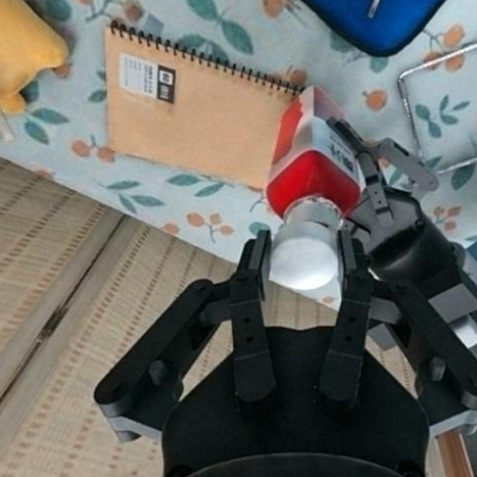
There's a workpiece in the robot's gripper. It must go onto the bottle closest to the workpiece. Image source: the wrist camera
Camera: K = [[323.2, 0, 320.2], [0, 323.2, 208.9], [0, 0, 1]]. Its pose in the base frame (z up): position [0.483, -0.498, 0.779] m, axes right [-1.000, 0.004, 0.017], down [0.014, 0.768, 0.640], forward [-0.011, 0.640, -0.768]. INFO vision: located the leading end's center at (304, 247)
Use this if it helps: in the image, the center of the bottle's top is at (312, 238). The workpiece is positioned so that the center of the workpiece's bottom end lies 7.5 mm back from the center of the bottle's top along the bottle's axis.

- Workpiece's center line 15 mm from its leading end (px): (304, 263)
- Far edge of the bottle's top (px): (312, 256)
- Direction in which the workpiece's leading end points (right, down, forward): [-0.02, -0.52, 0.85]
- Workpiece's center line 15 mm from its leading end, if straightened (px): (304, 266)
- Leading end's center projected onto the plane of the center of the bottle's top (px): (304, 239)
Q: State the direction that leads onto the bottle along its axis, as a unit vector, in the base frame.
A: [0.00, 0.00, -1.00]
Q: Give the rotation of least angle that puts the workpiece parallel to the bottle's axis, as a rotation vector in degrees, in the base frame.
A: [-9, 0, 0]
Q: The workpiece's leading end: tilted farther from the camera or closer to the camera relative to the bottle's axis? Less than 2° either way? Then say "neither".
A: Farther
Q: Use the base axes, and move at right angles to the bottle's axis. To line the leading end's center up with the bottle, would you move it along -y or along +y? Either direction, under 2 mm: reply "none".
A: none
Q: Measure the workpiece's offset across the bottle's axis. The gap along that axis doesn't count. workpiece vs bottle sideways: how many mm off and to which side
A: 5.2 mm, left
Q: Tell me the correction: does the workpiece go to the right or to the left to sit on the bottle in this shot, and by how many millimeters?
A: To the right, 5.2 millimeters
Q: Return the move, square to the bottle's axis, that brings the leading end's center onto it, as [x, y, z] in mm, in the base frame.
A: [-5.2, -0.4, 0.0]
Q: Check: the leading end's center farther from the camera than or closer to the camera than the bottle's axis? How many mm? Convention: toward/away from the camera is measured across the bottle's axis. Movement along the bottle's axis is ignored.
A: Farther, 0.6 mm
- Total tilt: 9°
